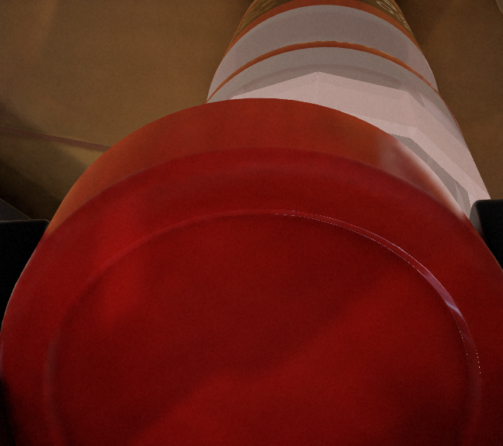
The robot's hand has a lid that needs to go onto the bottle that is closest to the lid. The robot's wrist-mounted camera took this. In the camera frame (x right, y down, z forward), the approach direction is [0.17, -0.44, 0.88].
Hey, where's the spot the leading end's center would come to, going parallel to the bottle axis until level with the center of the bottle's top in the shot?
[260, 274]
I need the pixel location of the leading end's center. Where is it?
[254, 309]
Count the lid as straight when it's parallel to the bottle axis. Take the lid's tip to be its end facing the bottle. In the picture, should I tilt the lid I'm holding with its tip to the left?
No
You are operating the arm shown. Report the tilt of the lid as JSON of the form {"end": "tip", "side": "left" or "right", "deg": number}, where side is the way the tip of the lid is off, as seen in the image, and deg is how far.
{"end": "tip", "side": "left", "deg": 7}
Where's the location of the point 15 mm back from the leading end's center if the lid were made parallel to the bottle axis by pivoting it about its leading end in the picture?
[239, 386]
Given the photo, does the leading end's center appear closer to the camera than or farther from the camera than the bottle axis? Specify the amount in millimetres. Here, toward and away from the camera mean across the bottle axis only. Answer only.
farther, 0.5 mm
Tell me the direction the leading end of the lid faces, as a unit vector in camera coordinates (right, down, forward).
[0.05, -0.41, 0.91]
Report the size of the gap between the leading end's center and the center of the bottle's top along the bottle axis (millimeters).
8.6 mm
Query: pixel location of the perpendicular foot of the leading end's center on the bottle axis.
[314, 314]
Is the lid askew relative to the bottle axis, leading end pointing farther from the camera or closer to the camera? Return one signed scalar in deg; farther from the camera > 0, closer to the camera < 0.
3
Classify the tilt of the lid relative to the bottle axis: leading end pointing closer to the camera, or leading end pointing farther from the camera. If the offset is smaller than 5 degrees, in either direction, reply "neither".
neither
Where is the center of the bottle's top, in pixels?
[316, 279]
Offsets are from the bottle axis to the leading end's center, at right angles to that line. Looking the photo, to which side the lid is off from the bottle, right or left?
Left
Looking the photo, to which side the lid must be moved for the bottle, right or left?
Right
